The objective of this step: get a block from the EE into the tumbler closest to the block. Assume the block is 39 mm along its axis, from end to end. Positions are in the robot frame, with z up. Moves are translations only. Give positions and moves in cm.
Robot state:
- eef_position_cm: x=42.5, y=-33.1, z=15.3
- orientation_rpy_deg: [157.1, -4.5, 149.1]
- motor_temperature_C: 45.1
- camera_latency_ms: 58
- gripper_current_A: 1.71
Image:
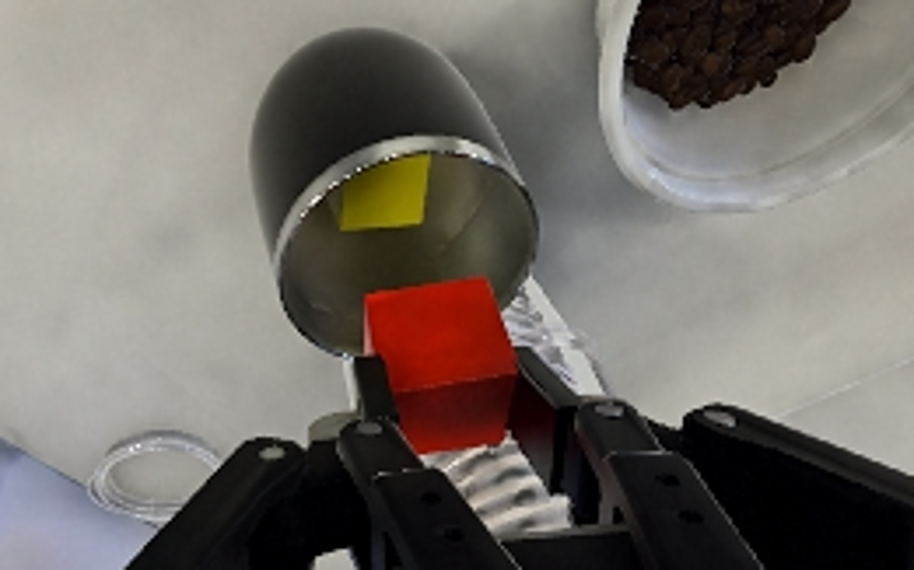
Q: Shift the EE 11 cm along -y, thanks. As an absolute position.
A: x=42.5, y=-44.1, z=15.3
